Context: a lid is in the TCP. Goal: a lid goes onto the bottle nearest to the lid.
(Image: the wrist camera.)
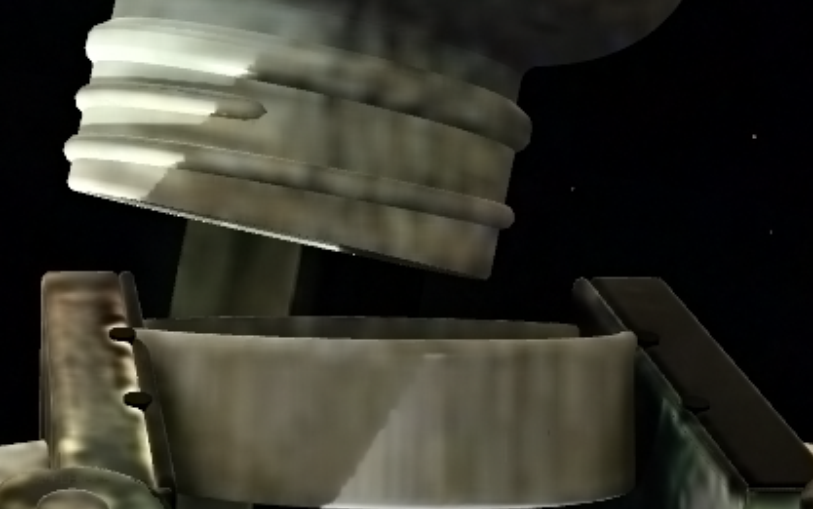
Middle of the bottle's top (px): x=275, y=233
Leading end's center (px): x=369, y=327
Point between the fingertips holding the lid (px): x=342, y=387
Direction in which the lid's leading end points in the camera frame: [0.01, -1.00, 0.10]
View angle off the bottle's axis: 89 deg
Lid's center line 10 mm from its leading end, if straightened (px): x=343, y=454
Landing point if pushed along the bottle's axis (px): x=384, y=256

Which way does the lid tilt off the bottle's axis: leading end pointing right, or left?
Left

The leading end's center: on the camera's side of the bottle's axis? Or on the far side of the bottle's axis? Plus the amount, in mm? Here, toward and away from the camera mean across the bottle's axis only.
Unclear from this view: probably between 19 mm to the camera's side and 1 mm to the far side. A closer look or another angle would help.
